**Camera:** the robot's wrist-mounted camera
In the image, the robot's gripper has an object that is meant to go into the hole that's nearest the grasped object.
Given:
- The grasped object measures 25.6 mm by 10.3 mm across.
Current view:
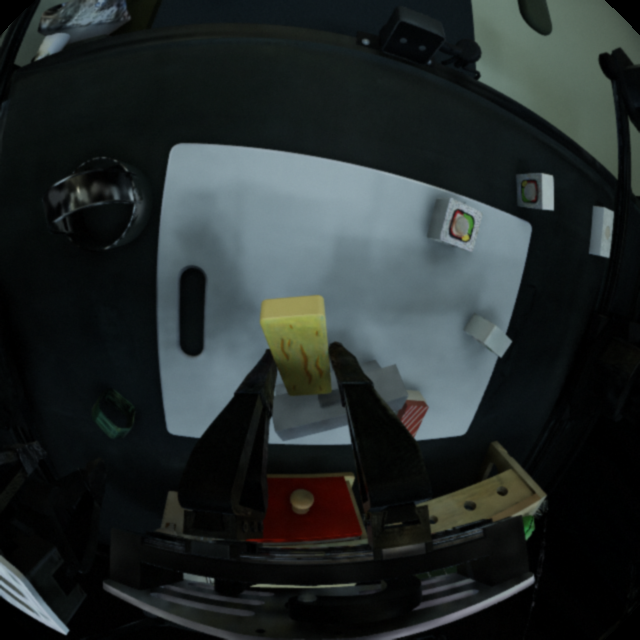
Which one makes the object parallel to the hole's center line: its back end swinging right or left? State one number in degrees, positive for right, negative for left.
0
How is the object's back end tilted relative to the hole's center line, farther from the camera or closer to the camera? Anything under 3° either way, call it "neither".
neither
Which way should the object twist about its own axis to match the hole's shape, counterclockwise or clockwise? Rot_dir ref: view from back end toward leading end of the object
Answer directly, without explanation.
Counterclockwise
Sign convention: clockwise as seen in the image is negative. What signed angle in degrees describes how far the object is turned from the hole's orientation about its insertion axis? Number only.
-11
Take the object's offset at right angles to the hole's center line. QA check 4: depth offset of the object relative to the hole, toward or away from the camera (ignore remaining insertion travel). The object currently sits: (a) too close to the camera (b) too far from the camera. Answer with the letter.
a
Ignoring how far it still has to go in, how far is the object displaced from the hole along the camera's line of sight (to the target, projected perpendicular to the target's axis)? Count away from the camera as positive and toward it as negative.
-4.1 mm
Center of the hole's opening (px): [337, 396]
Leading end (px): [309, 387]
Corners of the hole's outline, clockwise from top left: [316, 394], [352, 384], [357, 398], [320, 408]
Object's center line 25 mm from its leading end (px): [305, 368]
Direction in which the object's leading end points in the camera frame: [0.07, 0.60, 0.80]
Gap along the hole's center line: 32.1 mm
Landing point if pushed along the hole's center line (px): [314, 405]
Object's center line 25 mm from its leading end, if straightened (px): [305, 368]
